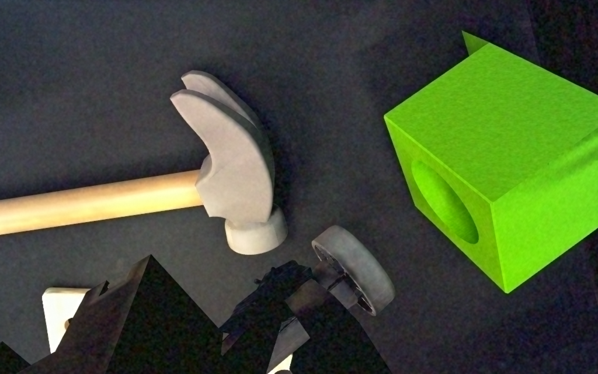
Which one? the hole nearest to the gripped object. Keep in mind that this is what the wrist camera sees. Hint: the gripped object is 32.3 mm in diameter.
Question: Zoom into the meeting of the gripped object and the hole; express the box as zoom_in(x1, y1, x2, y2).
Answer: zoom_in(250, 84, 540, 374)
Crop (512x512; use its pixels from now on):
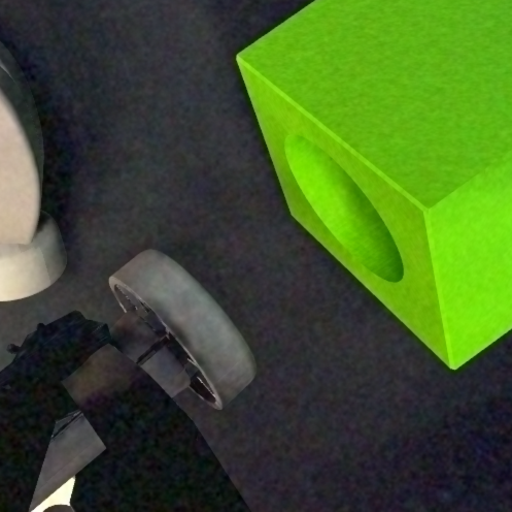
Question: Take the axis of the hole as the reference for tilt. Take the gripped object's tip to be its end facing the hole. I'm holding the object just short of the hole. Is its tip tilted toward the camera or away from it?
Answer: Away from the camera.
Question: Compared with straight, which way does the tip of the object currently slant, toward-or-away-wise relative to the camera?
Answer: Away from the camera
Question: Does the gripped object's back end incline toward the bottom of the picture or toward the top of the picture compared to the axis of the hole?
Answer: down
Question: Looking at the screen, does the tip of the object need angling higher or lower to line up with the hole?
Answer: Lower
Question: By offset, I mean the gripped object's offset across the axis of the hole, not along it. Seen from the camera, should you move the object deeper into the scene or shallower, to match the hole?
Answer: Shallower
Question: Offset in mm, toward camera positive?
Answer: -1.6 mm
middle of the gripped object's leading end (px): (201, 309)
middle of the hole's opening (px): (340, 208)
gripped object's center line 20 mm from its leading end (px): (123, 377)
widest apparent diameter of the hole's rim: 183 px
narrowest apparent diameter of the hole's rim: 50 px
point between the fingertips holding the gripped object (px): (91, 356)
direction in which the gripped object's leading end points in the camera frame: [0.76, -0.61, 0.20]
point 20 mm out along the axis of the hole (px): (257, 267)
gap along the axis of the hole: 33.3 mm
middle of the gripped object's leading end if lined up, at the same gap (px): (201, 307)
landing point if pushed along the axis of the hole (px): (340, 211)
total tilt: 9°
